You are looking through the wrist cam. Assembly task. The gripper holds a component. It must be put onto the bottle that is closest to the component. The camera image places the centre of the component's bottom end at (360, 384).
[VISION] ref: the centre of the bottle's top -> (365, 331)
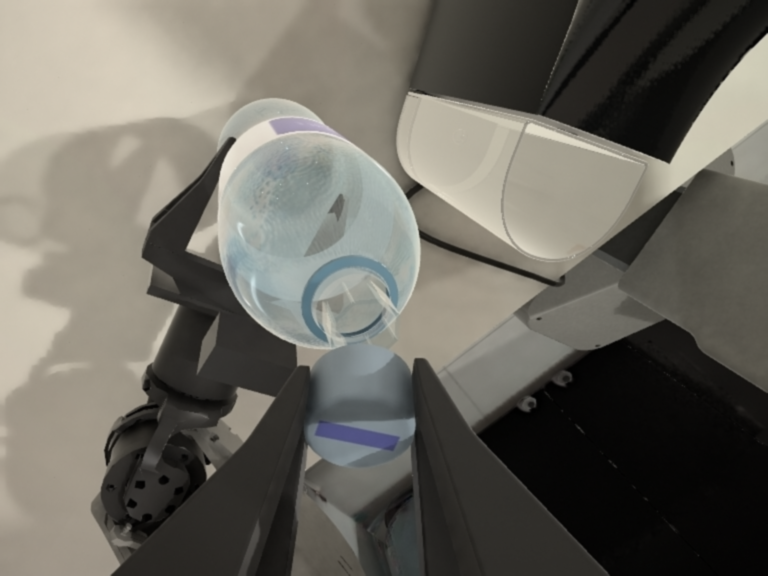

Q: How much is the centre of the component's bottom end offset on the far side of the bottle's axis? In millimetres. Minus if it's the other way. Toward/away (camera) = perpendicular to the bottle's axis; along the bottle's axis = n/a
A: 4.5
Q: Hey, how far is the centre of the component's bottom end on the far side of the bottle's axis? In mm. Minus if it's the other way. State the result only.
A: 4.5
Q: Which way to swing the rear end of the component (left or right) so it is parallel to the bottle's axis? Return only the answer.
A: right
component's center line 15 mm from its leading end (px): (359, 427)
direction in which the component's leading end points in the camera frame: [-0.03, -0.55, 0.84]
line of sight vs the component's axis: 44.3°
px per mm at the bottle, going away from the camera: 2.8
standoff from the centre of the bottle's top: 15.5 mm
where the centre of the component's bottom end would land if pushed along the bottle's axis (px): (348, 353)
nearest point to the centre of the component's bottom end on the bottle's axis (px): (380, 360)
